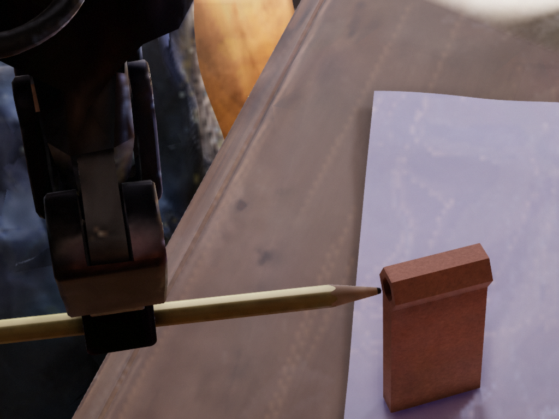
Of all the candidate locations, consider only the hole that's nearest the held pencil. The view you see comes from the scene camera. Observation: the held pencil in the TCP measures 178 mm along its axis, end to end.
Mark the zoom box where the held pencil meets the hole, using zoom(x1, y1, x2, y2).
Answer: zoom(280, 240, 400, 360)
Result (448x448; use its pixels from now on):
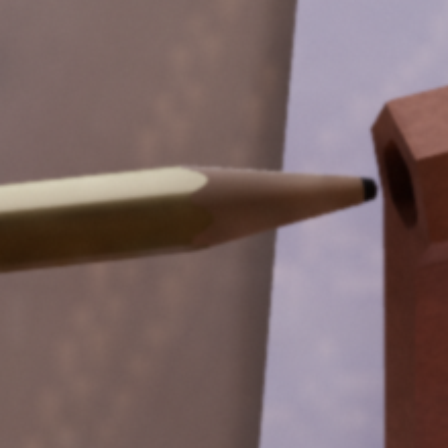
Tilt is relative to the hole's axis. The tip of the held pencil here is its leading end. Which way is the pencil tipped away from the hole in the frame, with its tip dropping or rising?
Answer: dropping
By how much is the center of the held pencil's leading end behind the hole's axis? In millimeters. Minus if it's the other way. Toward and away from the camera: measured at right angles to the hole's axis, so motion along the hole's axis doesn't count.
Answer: 1
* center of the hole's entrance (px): (400, 185)
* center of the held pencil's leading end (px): (378, 188)
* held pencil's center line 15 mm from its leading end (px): (209, 206)
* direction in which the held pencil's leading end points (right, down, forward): [0.98, -0.09, 0.19]
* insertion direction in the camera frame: [0.96, -0.23, 0.19]
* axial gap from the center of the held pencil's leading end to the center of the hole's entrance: 2 mm
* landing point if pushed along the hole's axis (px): (398, 183)
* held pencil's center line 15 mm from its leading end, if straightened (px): (213, 230)
